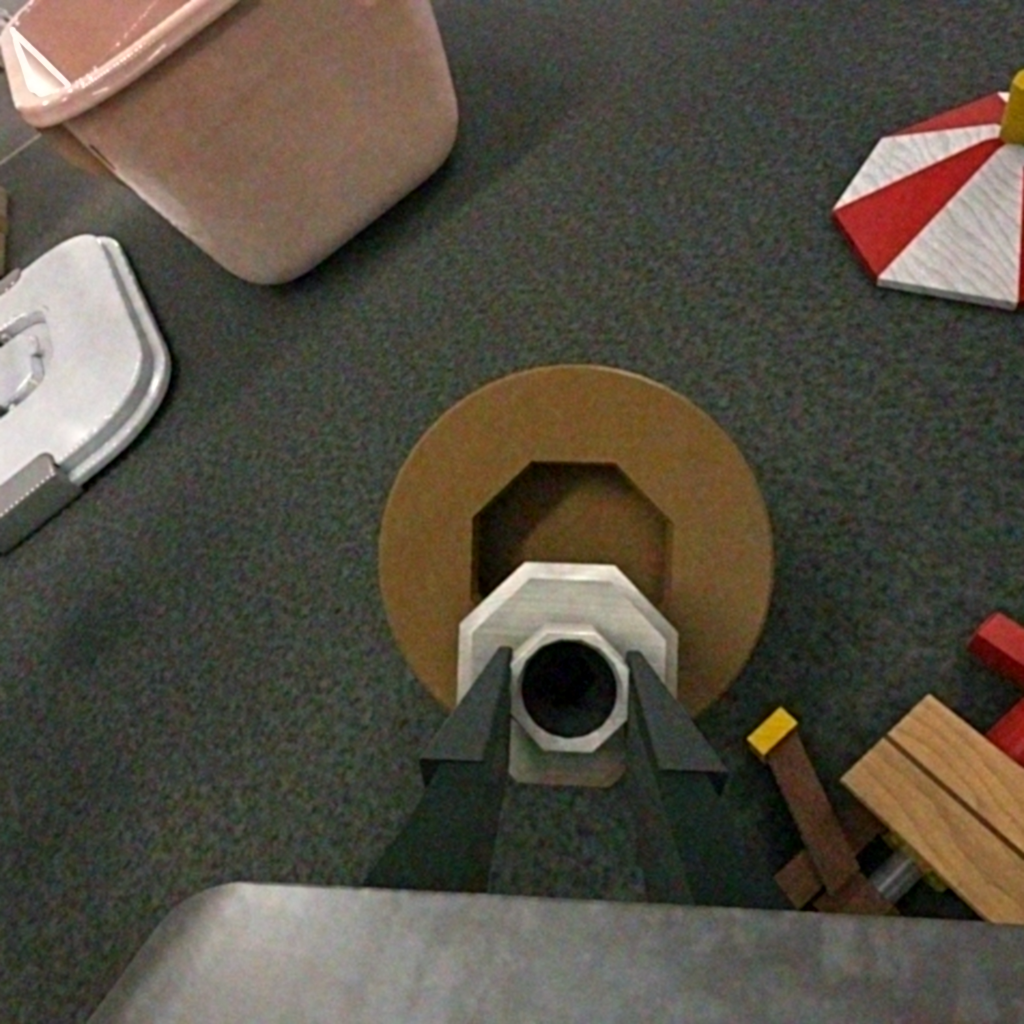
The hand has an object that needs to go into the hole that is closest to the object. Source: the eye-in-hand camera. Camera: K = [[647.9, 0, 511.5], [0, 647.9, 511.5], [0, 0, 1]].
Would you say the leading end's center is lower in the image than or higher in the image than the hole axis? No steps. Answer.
lower

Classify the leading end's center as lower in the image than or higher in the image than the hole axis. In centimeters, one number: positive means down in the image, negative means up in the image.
2.17

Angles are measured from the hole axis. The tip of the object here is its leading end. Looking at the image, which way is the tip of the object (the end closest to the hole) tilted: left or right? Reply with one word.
left

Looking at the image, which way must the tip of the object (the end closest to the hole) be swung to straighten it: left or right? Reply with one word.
right

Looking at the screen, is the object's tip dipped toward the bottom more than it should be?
Yes

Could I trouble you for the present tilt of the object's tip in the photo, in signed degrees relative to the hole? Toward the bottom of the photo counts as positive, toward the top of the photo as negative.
+3.3°
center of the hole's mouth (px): (570, 561)
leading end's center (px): (565, 668)
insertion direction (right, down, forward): [0.10, -0.01, 1.00]

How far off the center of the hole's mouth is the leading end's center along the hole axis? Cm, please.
Hard to tell when looking along the axis: about 0.80 to 2.50 cm. A look from the side would help.
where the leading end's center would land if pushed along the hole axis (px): (567, 647)
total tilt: 4.2°
